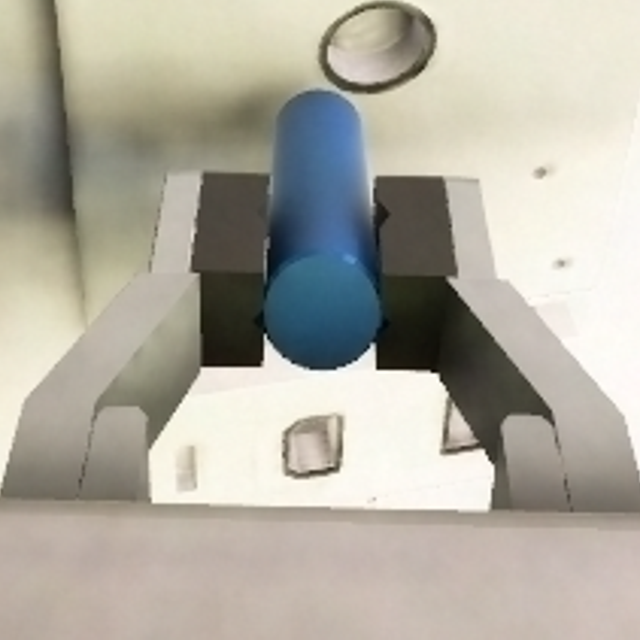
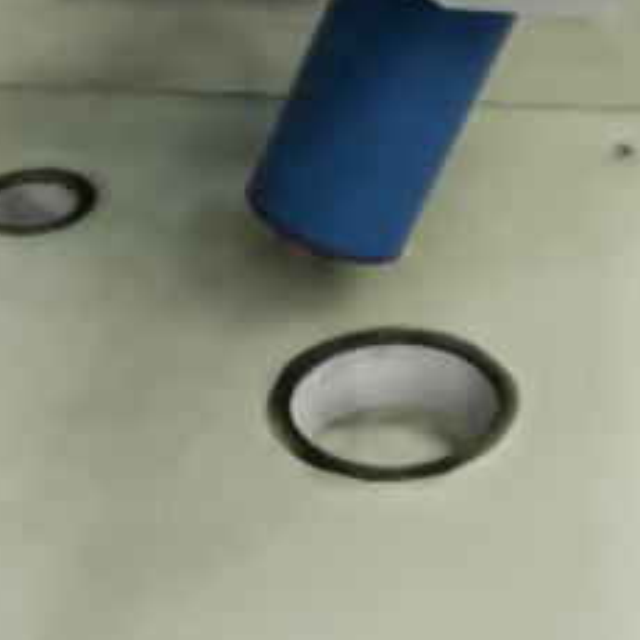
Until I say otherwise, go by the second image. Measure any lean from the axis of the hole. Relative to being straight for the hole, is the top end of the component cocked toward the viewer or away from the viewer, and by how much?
Away from the viewer, 8°

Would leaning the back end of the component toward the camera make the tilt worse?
No

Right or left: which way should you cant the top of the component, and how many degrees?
Left, 24 degrees

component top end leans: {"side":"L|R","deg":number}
{"side":"R","deg":24}

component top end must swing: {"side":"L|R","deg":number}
{"side":"L","deg":24}

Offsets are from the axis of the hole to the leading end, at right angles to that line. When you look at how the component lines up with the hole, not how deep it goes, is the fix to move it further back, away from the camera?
No

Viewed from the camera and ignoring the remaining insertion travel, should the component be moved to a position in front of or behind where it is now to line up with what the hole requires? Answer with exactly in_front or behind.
in_front

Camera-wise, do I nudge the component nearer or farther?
nearer

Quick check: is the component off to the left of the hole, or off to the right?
It's off to the left.

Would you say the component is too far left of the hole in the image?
Yes

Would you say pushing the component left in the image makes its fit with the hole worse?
Yes
